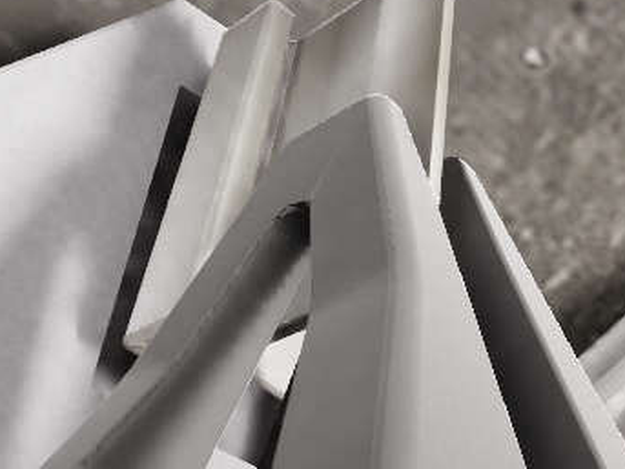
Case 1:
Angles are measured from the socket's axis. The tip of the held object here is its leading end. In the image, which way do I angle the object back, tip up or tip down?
Tip down

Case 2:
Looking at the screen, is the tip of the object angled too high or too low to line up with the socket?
Too high

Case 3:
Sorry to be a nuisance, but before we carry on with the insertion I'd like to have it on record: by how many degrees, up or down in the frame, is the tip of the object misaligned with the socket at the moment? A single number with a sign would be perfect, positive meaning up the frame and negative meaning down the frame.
+9°

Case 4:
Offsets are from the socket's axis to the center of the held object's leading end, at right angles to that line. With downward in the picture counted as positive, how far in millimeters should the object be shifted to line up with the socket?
+2.3 mm

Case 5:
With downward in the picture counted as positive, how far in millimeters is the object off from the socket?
-2.3 mm

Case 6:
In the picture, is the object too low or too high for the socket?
It's too high in the picture.
